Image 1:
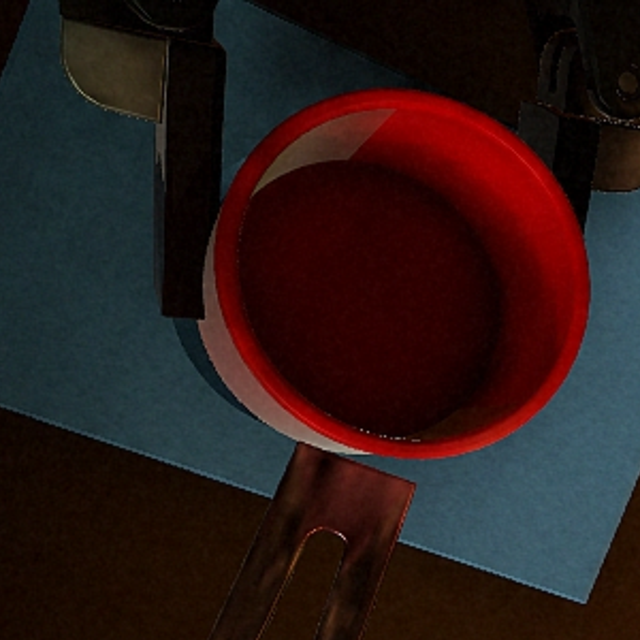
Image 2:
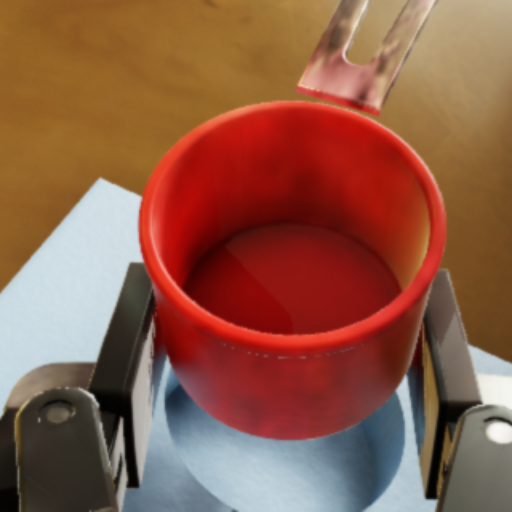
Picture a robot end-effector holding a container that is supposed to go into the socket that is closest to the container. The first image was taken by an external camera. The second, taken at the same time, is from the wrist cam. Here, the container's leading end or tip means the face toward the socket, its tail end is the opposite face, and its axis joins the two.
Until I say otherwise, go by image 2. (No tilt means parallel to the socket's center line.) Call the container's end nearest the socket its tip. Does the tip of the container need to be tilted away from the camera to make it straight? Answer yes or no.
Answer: no
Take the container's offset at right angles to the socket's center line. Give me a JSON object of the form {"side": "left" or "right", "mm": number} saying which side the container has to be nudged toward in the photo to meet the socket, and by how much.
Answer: {"side": "right", "mm": 7}
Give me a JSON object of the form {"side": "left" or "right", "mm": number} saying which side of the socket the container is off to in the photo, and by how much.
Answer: {"side": "left", "mm": 7}
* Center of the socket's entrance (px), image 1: (329, 293)
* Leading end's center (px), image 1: (362, 303)
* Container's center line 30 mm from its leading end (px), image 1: (408, 280)
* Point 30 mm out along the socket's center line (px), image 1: (314, 296)
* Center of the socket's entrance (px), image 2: (288, 406)
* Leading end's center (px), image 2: (291, 320)
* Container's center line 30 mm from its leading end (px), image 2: (292, 232)
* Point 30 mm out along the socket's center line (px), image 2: (328, 324)
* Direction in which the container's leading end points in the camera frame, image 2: [-0.04, 0.61, 0.79]
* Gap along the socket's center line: 0.028 m
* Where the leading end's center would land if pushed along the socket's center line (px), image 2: (256, 399)
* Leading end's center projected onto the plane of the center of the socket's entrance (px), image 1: (370, 299)
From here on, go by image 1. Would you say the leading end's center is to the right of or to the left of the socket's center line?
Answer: Right
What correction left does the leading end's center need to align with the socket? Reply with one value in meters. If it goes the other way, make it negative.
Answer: +0.007
